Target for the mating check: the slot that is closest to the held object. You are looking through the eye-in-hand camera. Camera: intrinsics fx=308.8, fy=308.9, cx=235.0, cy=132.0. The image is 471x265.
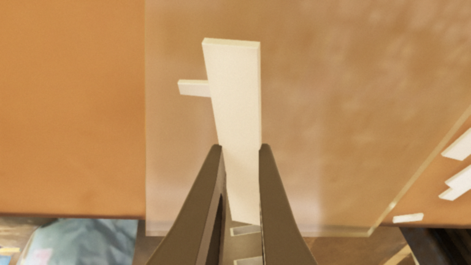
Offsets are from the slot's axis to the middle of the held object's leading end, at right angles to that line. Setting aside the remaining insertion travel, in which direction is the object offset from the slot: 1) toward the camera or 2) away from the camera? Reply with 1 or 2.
2

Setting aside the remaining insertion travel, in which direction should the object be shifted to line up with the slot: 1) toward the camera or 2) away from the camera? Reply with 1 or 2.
1

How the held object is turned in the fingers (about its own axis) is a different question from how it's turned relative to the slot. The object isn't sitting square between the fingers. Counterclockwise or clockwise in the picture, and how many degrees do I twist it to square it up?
Counterclockwise, 11.3°

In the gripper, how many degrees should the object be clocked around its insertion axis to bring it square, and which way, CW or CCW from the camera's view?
11.3° CCW

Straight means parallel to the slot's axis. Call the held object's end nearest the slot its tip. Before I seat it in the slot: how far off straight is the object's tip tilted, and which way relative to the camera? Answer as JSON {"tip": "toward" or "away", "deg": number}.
{"tip": "away", "deg": 5.6}

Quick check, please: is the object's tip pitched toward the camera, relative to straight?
No

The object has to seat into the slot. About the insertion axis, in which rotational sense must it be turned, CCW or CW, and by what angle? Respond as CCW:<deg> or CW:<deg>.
CCW:21.0

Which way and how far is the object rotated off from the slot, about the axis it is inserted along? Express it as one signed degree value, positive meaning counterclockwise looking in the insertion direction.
-21.0°
